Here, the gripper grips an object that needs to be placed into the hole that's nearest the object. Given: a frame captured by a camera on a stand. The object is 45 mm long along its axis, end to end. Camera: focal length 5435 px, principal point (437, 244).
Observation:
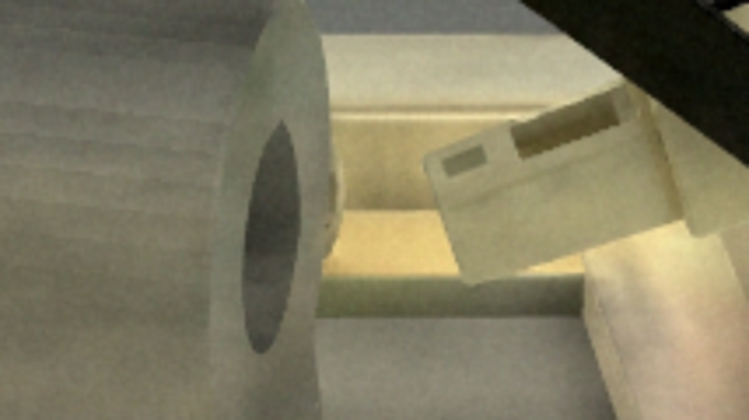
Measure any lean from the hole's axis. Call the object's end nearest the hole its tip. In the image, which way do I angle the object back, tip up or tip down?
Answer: Tip up

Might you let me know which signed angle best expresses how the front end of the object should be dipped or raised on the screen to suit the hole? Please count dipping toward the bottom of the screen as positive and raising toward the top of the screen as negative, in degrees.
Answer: -25°

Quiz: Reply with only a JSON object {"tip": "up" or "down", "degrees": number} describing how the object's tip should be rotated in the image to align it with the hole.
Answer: {"tip": "up", "degrees": 25}

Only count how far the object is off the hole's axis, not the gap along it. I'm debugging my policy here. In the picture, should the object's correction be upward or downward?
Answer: Downward

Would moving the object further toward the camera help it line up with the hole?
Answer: Yes

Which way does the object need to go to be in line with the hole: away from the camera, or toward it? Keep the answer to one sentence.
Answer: It needs to go toward the camera.

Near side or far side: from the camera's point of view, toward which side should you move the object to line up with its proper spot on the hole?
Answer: Near side

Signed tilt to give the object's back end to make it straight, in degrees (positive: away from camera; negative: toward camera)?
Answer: -11°
